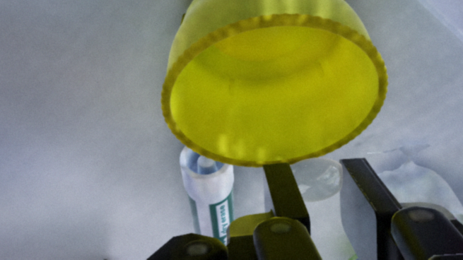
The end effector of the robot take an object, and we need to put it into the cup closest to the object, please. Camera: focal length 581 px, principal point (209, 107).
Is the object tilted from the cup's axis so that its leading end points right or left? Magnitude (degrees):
0.6° left

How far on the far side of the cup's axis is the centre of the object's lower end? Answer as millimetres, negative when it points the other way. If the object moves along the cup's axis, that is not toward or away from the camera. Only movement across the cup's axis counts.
29.4

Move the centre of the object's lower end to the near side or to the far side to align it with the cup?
near side

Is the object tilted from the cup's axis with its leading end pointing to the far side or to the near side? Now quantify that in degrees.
3.8° to the near side
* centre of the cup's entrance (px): (274, 104)
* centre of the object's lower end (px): (311, 171)
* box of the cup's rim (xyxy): [170, 27, 378, 163]
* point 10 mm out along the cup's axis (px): (278, 134)
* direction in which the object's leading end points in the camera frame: [-0.06, -0.80, 0.60]
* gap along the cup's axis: 3.1 mm
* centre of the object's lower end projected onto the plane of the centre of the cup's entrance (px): (310, 162)
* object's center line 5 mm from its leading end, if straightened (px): (314, 186)
